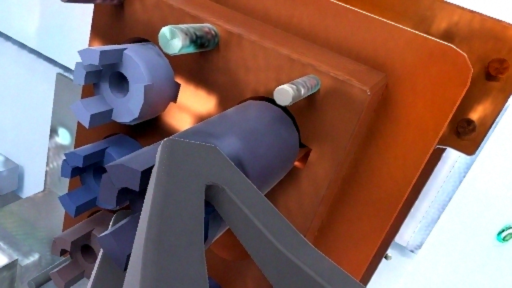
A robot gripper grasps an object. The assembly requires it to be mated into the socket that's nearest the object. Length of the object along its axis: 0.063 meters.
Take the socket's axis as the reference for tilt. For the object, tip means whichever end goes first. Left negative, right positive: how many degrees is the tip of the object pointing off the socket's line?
2.3°
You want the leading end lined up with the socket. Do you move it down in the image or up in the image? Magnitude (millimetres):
0 mm
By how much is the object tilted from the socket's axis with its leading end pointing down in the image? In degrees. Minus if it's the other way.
-2.6
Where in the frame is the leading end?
[261, 141]
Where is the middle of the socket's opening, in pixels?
[267, 137]
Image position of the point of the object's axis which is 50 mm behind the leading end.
[170, 202]
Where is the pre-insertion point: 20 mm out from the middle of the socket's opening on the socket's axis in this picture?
[241, 154]
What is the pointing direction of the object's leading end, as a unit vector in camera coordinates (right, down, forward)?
[0.46, -0.31, 0.83]
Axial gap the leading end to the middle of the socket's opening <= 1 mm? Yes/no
no
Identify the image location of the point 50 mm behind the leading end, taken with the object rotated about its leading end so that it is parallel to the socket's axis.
[175, 195]
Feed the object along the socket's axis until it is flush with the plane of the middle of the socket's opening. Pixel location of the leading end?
[268, 136]
